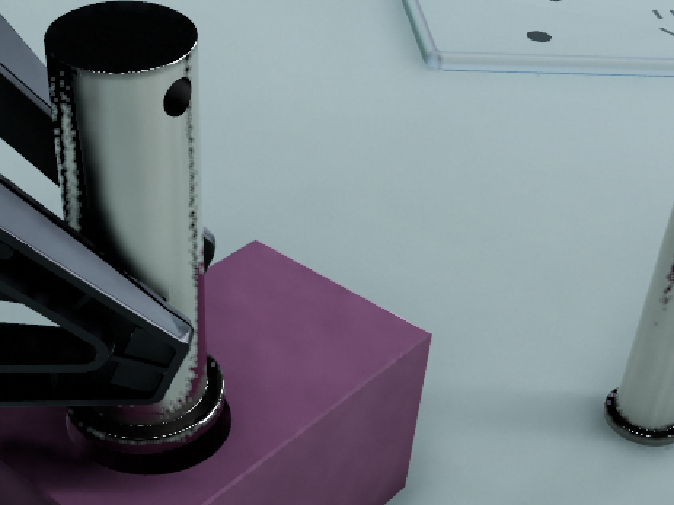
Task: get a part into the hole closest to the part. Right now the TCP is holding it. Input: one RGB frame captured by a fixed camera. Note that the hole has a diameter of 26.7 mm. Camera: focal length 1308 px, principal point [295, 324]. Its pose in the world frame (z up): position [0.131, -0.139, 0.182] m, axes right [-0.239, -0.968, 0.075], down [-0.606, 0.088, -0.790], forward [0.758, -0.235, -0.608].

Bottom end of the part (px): [145, 398]
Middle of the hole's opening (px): [149, 417]
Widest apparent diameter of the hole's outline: 165 px
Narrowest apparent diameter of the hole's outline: 110 px
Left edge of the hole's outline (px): [66, 417]
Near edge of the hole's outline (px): [149, 475]
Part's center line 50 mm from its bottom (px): [127, 131]
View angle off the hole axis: 48°
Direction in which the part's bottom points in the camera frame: [-0.02, 0.76, 0.65]
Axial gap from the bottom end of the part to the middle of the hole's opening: 3.7 mm
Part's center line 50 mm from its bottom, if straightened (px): [147, 123]
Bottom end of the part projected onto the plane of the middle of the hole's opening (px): [145, 415]
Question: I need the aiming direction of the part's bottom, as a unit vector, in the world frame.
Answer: [0.03, -0.06, -1.00]
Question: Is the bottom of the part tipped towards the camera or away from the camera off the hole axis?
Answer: Away
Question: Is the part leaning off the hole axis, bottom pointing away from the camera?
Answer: Yes
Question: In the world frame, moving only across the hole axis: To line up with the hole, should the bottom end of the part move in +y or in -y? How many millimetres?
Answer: -y, 0.5 mm
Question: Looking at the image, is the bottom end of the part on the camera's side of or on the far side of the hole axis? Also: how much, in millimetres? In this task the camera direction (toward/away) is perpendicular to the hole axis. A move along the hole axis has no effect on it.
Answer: Far side, 0.4 mm
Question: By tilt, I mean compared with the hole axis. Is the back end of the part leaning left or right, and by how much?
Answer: Left, 3°
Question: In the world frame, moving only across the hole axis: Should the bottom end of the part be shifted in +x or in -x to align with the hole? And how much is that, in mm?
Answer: -x, 0.5 mm
